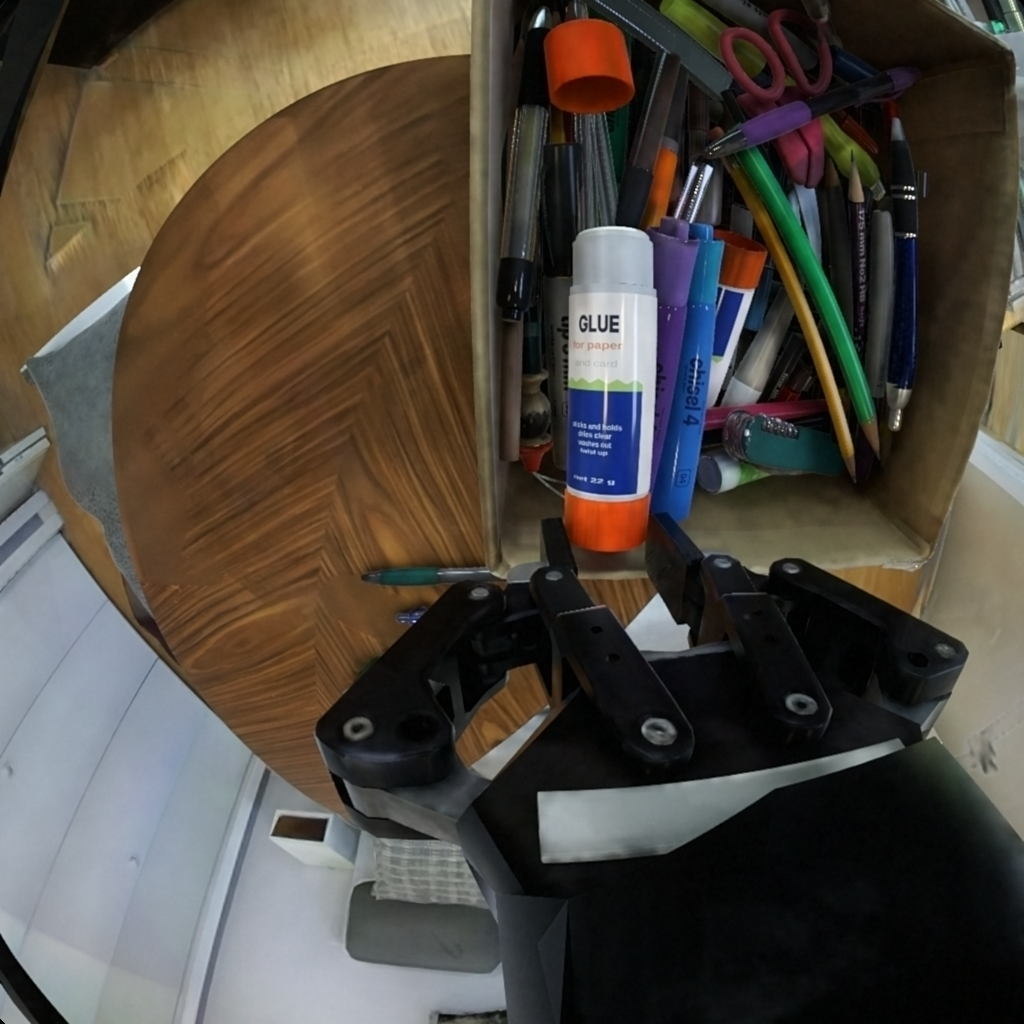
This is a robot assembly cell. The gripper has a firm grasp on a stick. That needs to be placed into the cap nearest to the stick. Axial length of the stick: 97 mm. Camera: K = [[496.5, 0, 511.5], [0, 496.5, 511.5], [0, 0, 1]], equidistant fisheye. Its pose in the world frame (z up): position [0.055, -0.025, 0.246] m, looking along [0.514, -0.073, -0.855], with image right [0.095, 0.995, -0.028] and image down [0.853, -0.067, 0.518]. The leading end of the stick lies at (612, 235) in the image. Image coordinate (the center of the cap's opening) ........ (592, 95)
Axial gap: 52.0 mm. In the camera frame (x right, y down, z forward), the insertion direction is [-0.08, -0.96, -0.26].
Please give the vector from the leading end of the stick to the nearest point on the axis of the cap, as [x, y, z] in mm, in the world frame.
[0.0, -0.1, -0.2]
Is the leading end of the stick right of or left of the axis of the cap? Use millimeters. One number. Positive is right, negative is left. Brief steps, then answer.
Leading end at (612, 235), cap at (592, 95)
Gap along the axis ≈ 52.0 mm
Pushed straight in, it lands at (592, 95)
Its miss has a component of 0.4 px right
Scale that way ≈ 3.09 px/mm
Offset = 0.4 / 3.09 = 0.1 mm
=> 0.1
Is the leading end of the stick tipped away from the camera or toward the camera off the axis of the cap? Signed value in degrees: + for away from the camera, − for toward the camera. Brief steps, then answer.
If it were straight, the stick would be seen about 74° from end-on
It's seen about 75° from end-on
Its rear end leans 75 - 74 = 1° away from the camera, so its leading end points toward the camera
=> -1
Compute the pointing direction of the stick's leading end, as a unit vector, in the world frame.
[-0.96, 0.07, -0.26]
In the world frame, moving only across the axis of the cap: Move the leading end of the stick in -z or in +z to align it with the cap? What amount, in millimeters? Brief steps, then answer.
Move right ≈ -0.1 mm, along [-0.05, 0.99, 0.16]
Move away from the camera ≈ 0.2 mm, along [0.27, 0.17, -0.95]
z: -0.1 × 0.16 + 0.2 × -0.95 = -0.2 mm
=> 0.2 mm -z
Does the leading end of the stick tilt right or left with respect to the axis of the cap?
Right
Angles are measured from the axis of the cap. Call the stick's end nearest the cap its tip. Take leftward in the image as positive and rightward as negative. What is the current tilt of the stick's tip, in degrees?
-4°
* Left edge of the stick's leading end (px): (575, 235)
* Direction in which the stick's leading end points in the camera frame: [-0.02, -0.96, -0.28]
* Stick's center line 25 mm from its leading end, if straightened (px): (620, 313)
